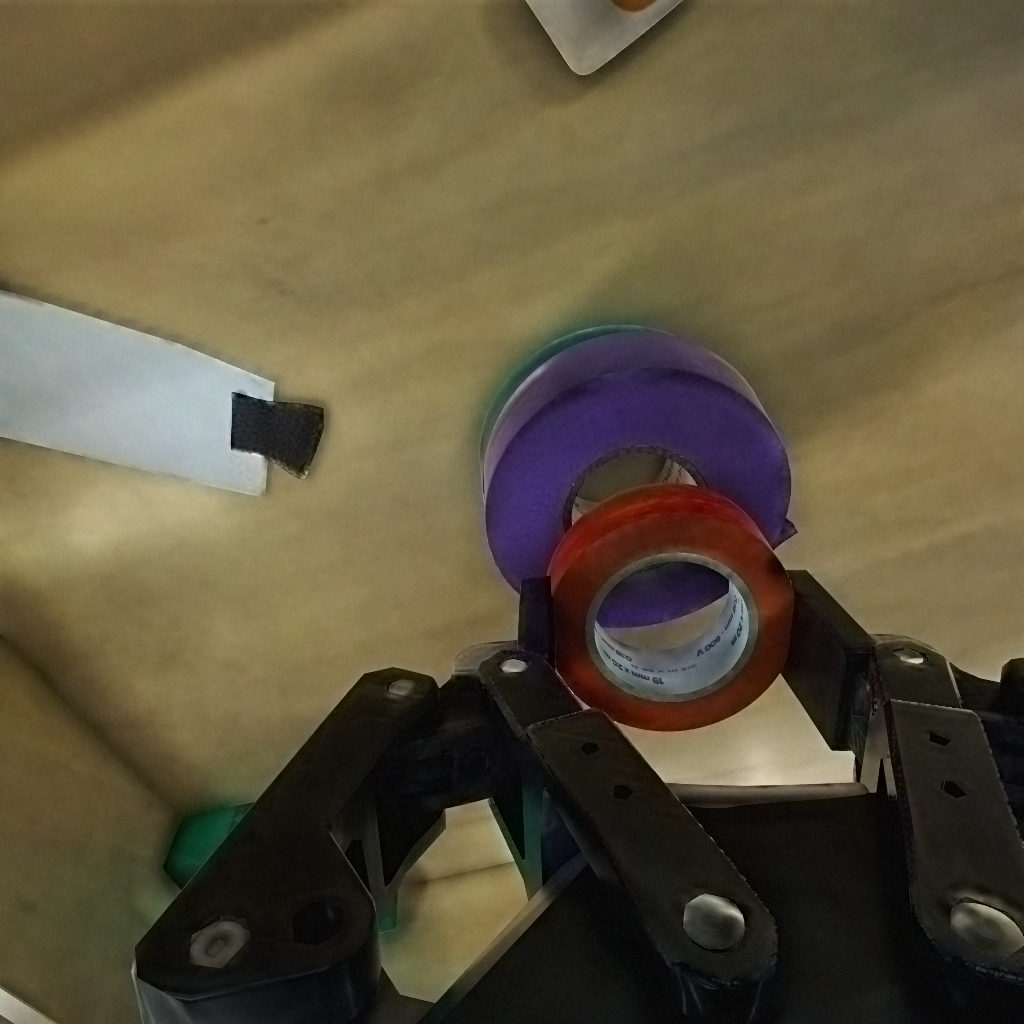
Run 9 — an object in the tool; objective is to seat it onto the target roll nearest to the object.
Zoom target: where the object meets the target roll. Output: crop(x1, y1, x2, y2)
crop(370, 250, 990, 870)
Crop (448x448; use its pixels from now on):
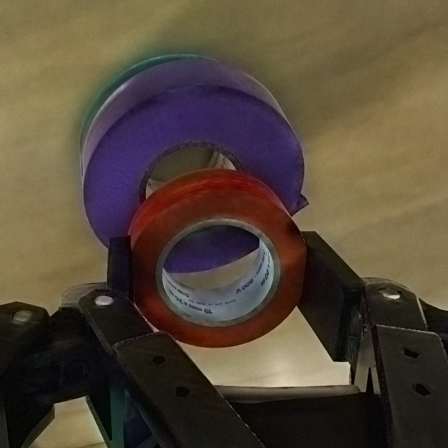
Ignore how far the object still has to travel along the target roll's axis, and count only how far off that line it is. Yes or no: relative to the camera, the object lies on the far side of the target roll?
Yes
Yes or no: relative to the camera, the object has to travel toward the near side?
Yes
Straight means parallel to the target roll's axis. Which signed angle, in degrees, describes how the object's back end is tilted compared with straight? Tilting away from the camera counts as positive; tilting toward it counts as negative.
-13°
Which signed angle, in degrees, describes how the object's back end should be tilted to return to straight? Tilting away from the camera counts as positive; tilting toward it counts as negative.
+13°
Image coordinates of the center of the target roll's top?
(192,191)
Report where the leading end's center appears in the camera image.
(208,245)
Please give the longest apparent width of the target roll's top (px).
225 px
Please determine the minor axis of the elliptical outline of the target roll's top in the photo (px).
184 px
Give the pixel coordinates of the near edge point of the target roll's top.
(161,91)
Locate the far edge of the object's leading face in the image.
(229,312)
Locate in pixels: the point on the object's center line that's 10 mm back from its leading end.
(213,259)
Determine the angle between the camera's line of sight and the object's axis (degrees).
27°
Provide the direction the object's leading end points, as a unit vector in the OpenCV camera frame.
[0.03, -0.33, 0.94]
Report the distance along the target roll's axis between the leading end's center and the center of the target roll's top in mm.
9 mm
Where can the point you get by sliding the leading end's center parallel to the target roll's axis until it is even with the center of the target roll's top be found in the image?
(203,228)
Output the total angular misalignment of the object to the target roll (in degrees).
13°
